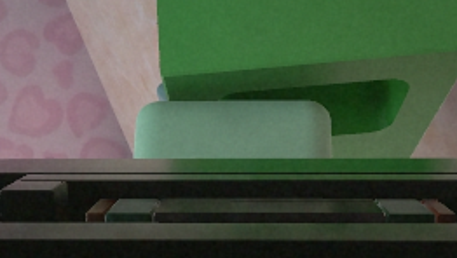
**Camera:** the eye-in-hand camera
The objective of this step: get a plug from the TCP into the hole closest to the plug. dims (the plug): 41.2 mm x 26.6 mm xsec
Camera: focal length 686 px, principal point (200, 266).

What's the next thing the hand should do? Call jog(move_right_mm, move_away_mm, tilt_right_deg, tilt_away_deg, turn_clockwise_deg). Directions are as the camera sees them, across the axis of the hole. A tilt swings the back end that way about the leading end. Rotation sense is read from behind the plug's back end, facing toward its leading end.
jog(17.3, 5.5, 4, 7, -1)
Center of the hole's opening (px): (308, 114)
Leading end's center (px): (232, 128)
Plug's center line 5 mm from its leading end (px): (232, 147)
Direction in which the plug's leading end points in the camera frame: [0.03, -0.94, 0.33]
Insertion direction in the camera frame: [-0.06, -0.97, 0.22]
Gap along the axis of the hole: 3.8 mm
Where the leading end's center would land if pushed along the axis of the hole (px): (231, 112)
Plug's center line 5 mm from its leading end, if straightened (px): (234, 148)
